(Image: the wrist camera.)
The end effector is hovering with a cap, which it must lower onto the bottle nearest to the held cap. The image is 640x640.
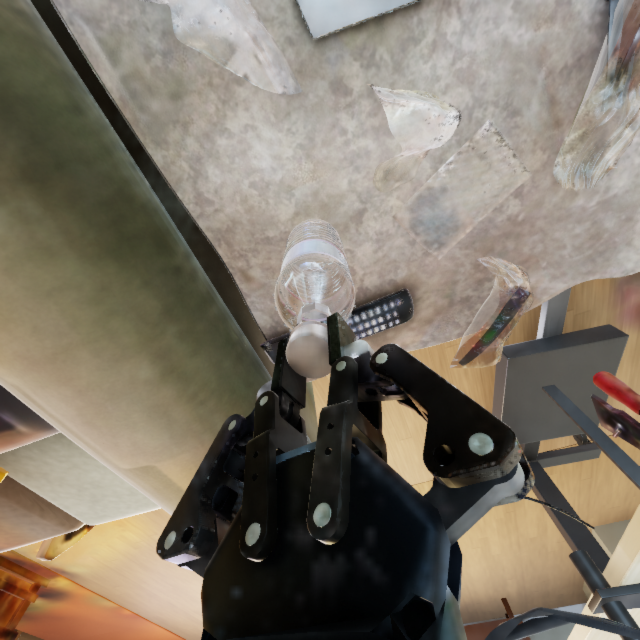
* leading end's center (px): [314, 344]
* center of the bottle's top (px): [315, 324]
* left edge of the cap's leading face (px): [288, 342]
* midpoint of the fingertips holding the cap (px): [316, 337]
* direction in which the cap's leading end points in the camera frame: [0.19, -0.43, 0.88]
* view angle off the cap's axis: 33°
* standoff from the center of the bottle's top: 36.0 mm
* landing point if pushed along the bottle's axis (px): [314, 313]
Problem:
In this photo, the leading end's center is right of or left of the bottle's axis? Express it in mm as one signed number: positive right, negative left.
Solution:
-0.6
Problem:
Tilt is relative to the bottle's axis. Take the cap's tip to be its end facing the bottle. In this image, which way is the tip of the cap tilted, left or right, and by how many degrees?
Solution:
Right, 13 degrees
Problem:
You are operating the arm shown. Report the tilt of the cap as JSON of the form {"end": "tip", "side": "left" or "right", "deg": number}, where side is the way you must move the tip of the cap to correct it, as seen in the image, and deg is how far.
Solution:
{"end": "tip", "side": "left", "deg": 13}
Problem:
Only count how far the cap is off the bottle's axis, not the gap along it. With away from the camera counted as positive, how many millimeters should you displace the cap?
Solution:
9.1 mm
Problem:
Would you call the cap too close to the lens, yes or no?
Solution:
Yes
